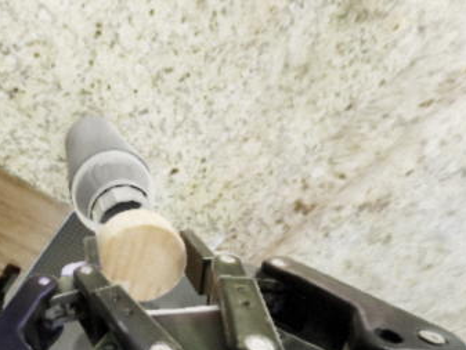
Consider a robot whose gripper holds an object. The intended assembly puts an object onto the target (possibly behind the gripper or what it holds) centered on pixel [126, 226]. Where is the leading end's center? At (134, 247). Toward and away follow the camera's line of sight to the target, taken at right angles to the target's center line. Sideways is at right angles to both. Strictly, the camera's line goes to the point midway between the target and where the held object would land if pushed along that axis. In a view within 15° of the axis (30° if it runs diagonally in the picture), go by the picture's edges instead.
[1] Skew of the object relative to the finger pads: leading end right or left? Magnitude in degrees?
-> 0°
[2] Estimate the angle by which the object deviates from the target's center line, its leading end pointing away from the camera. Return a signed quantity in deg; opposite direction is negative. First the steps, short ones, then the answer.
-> If it were straight, the object would be seen about 36° from end-on
It's seen about 27° from end-on
Its rear end leans 36 - 27 = 9° toward the camera, so its leading end points away from the camera
Answer: 9
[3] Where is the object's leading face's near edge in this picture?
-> (119, 212)
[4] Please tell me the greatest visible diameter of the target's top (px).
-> 63
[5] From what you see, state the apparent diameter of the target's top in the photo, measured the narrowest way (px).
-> 53
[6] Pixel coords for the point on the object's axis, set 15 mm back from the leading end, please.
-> (139, 258)
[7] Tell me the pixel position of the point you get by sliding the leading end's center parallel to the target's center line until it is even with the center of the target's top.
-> (126, 227)
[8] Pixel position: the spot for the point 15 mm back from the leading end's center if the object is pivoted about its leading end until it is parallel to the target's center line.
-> (140, 262)
